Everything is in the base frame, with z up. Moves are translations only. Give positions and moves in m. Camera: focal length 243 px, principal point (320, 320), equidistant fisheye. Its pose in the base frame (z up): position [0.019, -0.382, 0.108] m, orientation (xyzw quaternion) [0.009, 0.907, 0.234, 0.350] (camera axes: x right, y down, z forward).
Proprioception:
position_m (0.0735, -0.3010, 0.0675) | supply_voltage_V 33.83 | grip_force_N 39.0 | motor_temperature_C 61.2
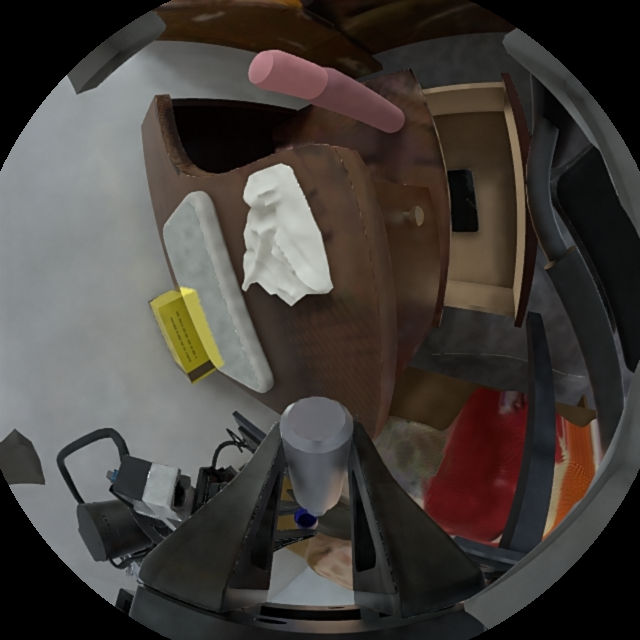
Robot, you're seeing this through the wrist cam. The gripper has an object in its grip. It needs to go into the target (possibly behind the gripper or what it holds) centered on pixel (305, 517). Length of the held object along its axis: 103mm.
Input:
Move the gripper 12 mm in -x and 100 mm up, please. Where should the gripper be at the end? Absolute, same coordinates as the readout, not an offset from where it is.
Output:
(0.0615, -0.3010, 0.1675)
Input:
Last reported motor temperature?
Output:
61.2 C
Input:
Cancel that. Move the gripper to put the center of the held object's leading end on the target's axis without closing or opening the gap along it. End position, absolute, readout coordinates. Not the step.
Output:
(0.0787, -0.3024, 0.0740)
